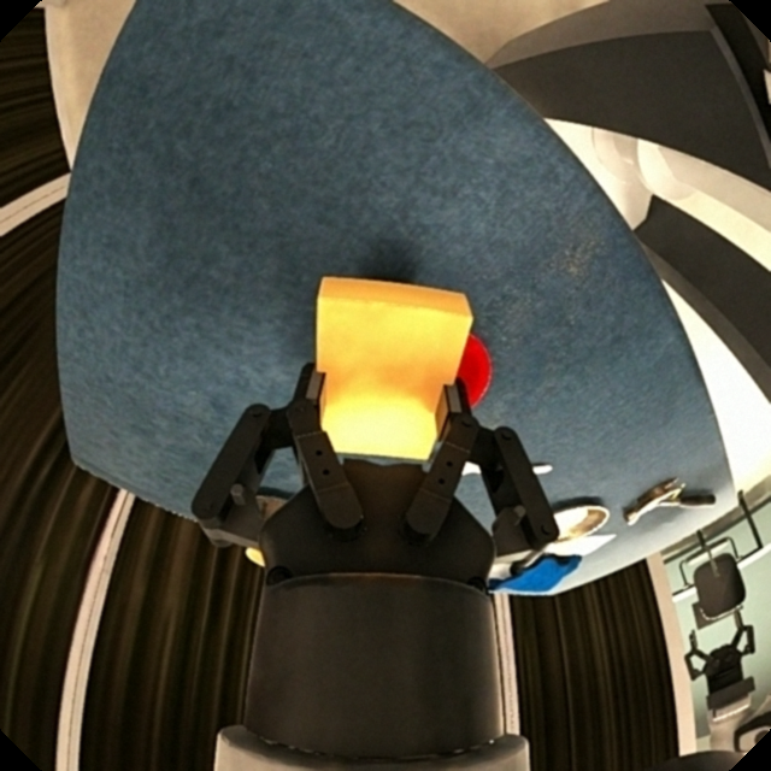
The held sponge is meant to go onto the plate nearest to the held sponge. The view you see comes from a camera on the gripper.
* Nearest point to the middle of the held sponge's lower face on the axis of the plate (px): x=420, y=404

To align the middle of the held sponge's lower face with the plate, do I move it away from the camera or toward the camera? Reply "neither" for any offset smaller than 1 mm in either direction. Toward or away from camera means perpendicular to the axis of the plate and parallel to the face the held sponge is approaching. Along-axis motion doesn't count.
Away

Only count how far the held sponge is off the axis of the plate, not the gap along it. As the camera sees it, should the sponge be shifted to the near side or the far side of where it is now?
the far side

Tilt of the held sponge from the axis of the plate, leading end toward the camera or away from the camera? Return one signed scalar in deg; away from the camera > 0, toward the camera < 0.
+3.5
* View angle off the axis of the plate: 43.4°
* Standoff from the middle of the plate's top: 21.7 mm
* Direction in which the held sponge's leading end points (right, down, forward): [0.02, -0.65, 0.76]
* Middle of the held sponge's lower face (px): x=384, y=366
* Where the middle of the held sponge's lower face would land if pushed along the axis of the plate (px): x=384, y=342
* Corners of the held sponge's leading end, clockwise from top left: x=322, y=275, x=465, y=291, x=428, y=432, x=322, y=423
